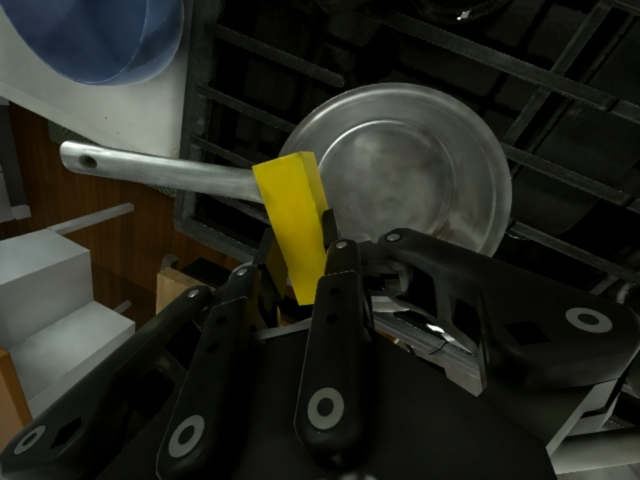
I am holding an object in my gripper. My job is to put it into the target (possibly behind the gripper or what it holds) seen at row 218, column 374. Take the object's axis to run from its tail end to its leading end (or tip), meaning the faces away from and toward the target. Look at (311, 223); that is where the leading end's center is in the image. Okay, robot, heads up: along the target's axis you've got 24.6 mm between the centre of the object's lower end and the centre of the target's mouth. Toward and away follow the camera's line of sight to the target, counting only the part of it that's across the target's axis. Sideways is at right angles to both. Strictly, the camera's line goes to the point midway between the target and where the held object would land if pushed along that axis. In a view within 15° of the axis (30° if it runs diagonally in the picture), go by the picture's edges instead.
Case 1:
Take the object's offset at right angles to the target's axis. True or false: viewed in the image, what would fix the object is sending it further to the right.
True
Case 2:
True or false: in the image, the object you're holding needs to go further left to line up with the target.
False
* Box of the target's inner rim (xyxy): [272, 91, 501, 307]
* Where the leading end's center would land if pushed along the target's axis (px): (321, 212)
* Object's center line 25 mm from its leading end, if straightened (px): (298, 239)
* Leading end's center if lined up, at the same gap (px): (372, 231)
